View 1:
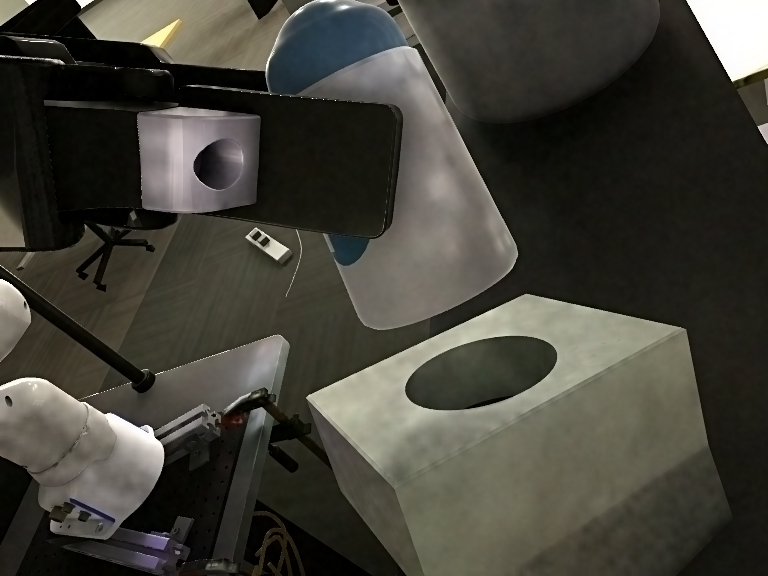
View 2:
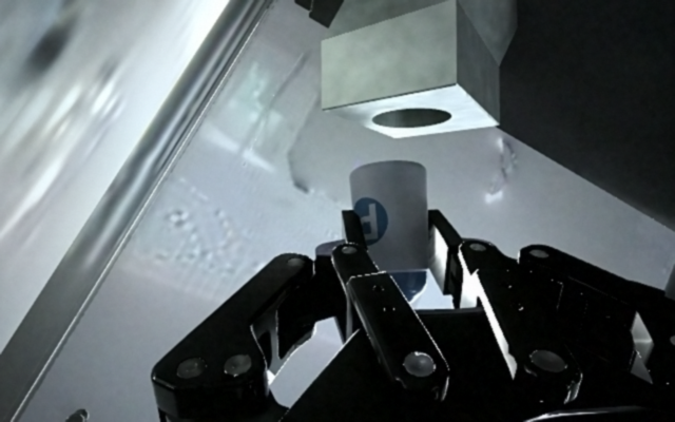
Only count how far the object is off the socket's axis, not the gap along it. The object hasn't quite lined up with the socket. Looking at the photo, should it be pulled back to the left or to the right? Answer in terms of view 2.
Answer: It should be pulled back to the right.

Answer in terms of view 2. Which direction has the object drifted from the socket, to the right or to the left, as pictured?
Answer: It has drifted to the left.

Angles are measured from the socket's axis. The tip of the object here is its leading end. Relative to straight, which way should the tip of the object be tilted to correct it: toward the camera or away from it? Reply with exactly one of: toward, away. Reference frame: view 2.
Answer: toward

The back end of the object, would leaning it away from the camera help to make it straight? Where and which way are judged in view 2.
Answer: Yes

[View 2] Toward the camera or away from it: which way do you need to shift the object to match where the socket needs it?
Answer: Away

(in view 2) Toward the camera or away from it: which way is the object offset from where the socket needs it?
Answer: Toward

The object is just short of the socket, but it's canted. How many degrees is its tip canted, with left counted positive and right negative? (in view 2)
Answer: +4°

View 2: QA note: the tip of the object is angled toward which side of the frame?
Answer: Left

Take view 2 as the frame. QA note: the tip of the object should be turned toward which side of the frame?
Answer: Right
